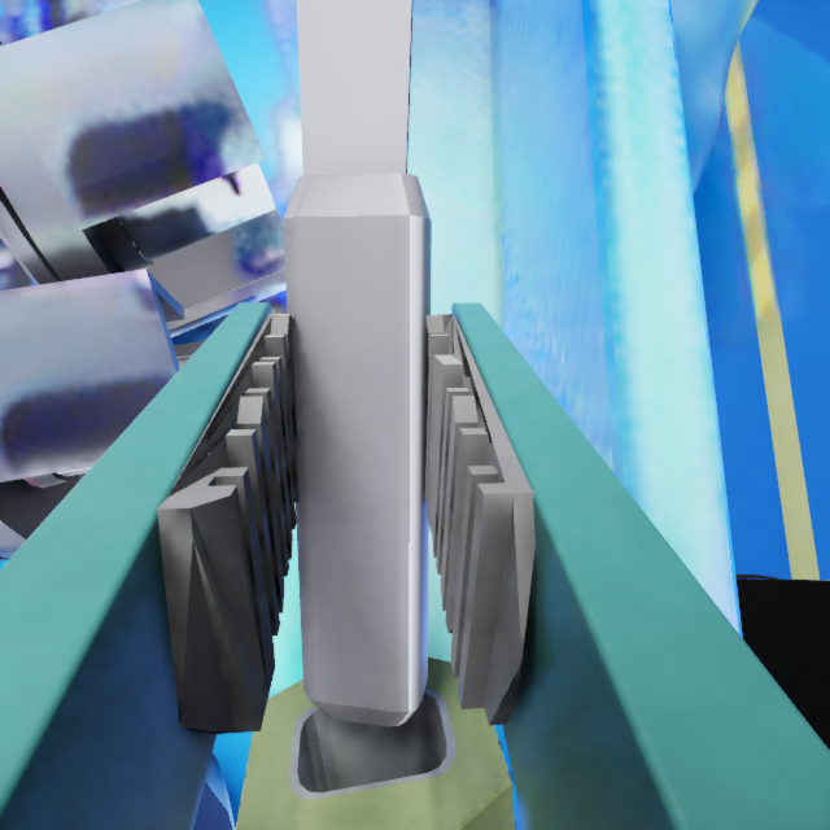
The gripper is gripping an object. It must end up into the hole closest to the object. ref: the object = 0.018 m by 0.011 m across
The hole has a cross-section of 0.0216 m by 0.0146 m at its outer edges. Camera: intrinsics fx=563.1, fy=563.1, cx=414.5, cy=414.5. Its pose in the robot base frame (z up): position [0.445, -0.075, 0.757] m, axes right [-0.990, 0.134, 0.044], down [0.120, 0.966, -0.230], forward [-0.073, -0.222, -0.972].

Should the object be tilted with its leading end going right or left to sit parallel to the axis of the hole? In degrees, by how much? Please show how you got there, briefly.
Leading end at (367, 703)
50 mm back along its center line: (361, 384)
If it were straight, that would be at (320, 394)
The difference has a component of 43.1 px right
At about 7.69 px/mm, that's 43.1 / 7.69 = 5.6 mm
Its tail end leans asin(5.6 / 50) = 6° that way, so its leading end points left
=> Right, 6°

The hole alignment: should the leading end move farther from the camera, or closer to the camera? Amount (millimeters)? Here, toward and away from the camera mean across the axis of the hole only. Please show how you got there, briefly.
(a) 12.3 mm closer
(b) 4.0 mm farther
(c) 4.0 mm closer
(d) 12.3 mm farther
Leading end at (367, 703), hole at (371, 738)
Gap along the axis ≈ 2.6 mm
Pushed straight in, it lands at (369, 716)
Its miss has a component of 21.3 px farther from the camera
Scale that way ≈ 5.34 px/mm
Offset = 21.3 / 5.34 = 4.0 mm
=> c

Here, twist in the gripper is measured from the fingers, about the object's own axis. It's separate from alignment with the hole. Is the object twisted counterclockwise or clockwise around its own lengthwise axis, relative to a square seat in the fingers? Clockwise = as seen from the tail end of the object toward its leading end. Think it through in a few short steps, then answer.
Across its leading end, its midline runs from (319, 697) to (416, 710)
Square in the fingers, that would run from (316, 706) to (417, 701)
So it's rolled about 14° clockwise
=> Clockwise

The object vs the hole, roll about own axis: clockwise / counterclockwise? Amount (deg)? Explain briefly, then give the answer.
Across its leading end, its midline runs from (319, 697) to (416, 710)
Matched to the hole, that would run from (316, 707) to (416, 699)
So it's rolled about 17° clockwise
=> Clockwise, 17°

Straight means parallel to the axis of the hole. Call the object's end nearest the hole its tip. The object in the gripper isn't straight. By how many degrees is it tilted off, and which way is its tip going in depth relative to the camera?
4°, tip toward the camera

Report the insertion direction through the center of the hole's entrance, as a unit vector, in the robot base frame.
[0.00, 0.86, -0.51]

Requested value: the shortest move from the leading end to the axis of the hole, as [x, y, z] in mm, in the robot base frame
[-0.3, 2.0, 3.4]

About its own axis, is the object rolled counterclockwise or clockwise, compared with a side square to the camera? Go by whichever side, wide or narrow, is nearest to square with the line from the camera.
Clockwise
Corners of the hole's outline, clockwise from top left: (302, 711), (435, 688), (451, 768), (295, 797)
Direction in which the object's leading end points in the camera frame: [0.00, 0.97, 0.23]
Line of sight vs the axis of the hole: 43°
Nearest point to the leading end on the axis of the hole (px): (369, 724)
